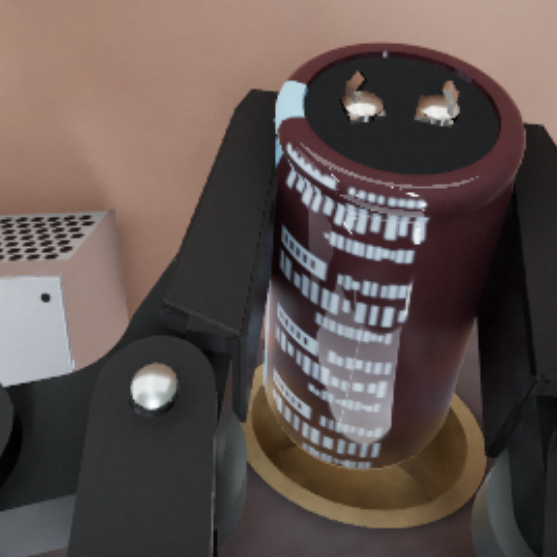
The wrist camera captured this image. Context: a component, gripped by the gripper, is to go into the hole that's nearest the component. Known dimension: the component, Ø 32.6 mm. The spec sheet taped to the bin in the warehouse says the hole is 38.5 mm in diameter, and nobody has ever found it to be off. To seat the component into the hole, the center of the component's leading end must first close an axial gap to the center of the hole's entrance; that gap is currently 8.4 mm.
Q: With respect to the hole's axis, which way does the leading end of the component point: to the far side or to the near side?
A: far side

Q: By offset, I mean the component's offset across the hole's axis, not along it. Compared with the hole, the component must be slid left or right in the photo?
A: Right

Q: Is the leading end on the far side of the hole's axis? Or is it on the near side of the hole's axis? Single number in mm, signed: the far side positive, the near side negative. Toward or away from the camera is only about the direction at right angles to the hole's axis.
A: -0.3

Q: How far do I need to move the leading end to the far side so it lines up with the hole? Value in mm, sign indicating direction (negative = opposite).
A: 0.3
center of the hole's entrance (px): (359, 422)
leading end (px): (356, 379)
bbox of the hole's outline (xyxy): [251, 355, 467, 510]
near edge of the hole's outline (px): (345, 505)
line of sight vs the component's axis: 33 degrees
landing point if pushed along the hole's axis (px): (349, 420)
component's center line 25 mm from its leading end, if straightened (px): (379, 249)
